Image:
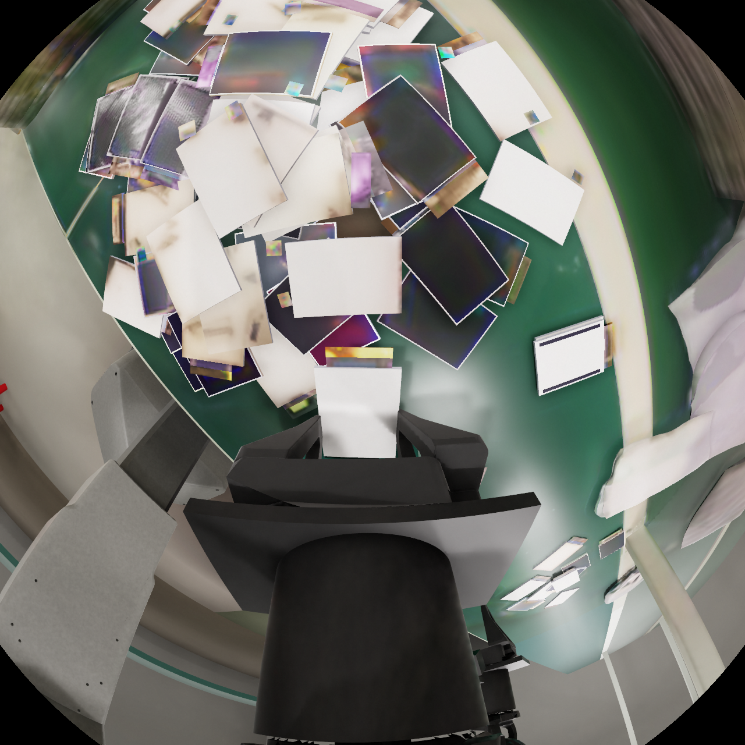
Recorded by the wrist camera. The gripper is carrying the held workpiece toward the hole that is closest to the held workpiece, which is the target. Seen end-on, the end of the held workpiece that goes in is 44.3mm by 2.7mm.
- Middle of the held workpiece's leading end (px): (359,456)
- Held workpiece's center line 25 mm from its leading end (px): (359,425)
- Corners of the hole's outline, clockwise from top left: (324,453), (395,453), (395,458), (324,457)
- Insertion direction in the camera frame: [-0.01, 0.74, 0.67]
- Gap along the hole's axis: 4.1 mm
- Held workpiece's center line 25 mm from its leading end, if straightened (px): (358,431)
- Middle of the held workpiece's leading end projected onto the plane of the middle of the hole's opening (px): (359,459)
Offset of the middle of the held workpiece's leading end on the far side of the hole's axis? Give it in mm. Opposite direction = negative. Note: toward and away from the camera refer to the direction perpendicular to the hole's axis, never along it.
-2.7
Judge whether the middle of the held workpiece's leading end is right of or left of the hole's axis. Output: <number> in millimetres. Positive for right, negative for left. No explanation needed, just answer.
-0.1
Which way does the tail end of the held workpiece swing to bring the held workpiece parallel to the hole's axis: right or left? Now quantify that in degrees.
0.9° left
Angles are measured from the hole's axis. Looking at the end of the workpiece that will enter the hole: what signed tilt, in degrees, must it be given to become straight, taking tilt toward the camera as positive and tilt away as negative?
-10.9°
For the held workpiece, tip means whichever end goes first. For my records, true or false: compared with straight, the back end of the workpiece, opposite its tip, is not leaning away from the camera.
False
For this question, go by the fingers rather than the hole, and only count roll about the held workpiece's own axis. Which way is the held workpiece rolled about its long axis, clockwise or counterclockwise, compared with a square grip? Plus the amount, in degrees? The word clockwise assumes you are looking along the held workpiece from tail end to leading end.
4.0° clockwise
